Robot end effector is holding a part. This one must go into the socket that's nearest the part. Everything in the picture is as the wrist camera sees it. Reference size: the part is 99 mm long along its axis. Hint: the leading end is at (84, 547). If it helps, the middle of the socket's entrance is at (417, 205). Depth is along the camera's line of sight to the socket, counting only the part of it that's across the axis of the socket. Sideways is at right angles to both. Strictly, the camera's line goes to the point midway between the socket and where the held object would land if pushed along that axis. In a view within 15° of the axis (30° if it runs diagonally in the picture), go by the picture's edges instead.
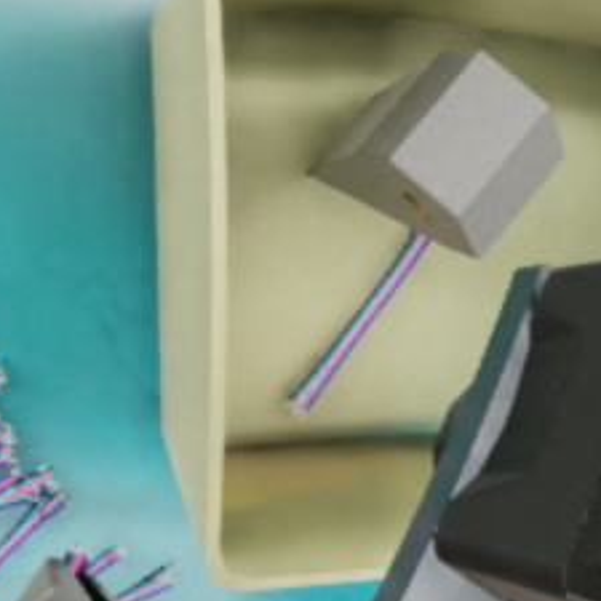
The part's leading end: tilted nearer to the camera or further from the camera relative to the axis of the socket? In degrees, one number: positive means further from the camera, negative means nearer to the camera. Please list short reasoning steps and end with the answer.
If it were straight, the part would be seen about 109° from end-on
It's seen about 102° from end-on
Its back end leans 109 - 102 = 7° nearer to the camera, so its leading end points further from the camera
So: 7
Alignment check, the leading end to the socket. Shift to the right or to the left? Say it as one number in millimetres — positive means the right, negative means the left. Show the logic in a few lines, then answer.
Leading end at (84, 547), socket at (417, 205)
Gap along the axis ≈ 94.6 mm
Pushed straight in, it lands at (397, 192)
Its miss has a component of 23.1 px to the left
Scale that way ≈ 5.36 px/mm
Offset = 23.1 / 5.36 = 4.3 mm
So: 4.3
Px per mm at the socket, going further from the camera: 1.2
